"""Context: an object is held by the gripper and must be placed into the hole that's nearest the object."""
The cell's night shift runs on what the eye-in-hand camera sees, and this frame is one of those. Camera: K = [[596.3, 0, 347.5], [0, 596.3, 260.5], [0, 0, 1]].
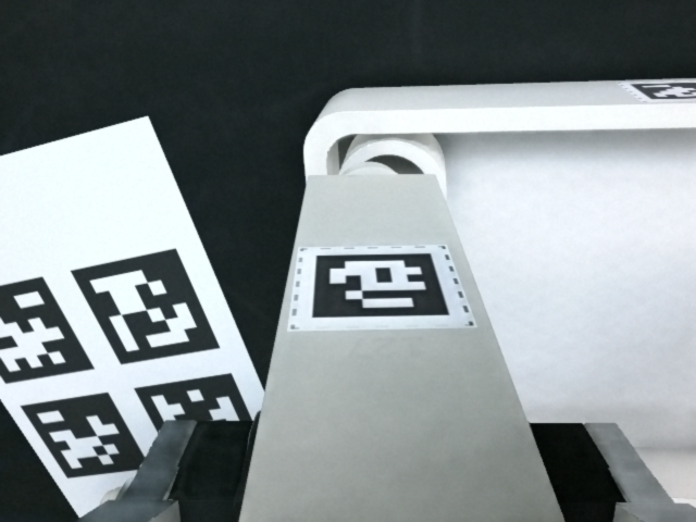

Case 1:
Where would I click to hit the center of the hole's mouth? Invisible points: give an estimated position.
(388, 194)

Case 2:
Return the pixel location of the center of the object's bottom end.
(368, 194)

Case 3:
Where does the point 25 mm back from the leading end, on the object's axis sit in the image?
(371, 231)

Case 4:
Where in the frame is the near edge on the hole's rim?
(397, 155)

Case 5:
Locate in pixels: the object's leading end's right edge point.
(403, 199)

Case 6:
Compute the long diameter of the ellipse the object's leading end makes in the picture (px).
71 px

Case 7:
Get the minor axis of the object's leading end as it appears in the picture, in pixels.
66 px

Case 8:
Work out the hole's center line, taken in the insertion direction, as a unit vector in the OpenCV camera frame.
[0.12, -0.47, 0.88]

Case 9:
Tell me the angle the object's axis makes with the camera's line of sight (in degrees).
21 degrees

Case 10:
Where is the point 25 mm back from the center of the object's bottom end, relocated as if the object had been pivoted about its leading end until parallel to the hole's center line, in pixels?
(360, 231)

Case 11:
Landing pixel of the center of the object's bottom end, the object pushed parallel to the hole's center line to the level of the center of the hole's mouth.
(370, 186)

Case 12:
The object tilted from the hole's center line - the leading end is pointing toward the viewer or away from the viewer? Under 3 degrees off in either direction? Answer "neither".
neither

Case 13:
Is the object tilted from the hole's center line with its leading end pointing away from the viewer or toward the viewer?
away

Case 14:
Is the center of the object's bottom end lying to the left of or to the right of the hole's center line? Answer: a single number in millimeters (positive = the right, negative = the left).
-6

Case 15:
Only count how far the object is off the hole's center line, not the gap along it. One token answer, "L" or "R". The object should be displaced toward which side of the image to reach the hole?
R

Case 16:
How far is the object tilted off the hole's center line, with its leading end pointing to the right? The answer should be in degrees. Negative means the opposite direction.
-6

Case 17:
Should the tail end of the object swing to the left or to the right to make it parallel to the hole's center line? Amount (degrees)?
left, 6 degrees

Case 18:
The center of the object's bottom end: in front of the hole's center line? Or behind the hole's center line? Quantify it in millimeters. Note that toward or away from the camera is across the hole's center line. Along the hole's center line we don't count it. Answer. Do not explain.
in front, 1 mm

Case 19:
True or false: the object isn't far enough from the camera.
True
